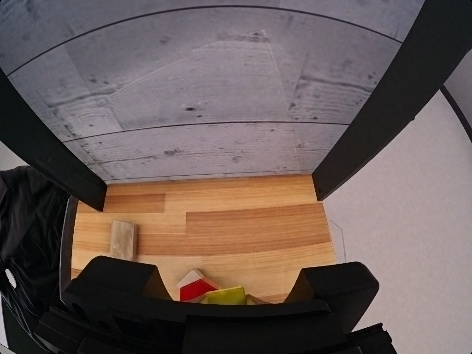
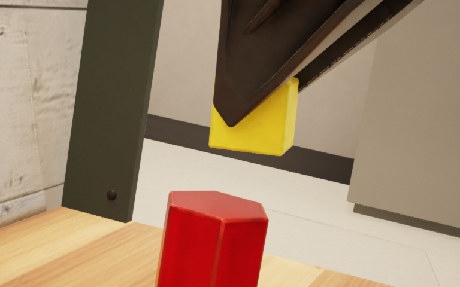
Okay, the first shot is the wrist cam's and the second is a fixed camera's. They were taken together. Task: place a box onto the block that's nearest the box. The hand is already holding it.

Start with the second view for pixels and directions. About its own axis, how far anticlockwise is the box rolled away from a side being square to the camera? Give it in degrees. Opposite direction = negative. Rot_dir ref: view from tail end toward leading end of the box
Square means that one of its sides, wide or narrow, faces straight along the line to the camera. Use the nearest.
-10
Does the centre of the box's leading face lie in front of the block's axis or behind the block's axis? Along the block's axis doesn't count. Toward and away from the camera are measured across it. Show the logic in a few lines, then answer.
The second view: leading end at (251, 147), block at (217, 203)
The first view: leading end at (227, 305), block at (199, 300)
Let g be the gap along the axis, d the offset away from the second view's camera, and s the offset to the right in the second view
s ≈ 9.5 mm
In the second view it looks 24.4 mm out along the axis: 0.97 g + 0.25 d = 24.4
In the first view it looks -11.1 mm out along the axis: 0.22 g - 0.83 d + 0.52 s = -11.1
Solving: g = 18.9 mm, d = 24.3 mm
Answer: Behind
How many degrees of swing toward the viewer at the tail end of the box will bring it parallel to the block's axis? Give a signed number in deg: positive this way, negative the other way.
2
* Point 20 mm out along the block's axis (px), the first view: (195, 304)
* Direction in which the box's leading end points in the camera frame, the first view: [-0.04, 0.49, 0.87]
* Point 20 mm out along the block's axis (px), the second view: (226, 152)
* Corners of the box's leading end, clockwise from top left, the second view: (207, 147), (223, 138), (293, 147), (282, 156)
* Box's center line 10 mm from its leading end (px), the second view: (254, 123)
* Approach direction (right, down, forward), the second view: [-0.16, 0.97, 0.18]
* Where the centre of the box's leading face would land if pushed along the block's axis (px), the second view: (244, 192)
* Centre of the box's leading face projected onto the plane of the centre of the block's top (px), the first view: (227, 301)
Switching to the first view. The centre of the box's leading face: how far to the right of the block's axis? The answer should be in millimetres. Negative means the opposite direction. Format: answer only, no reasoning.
26.2
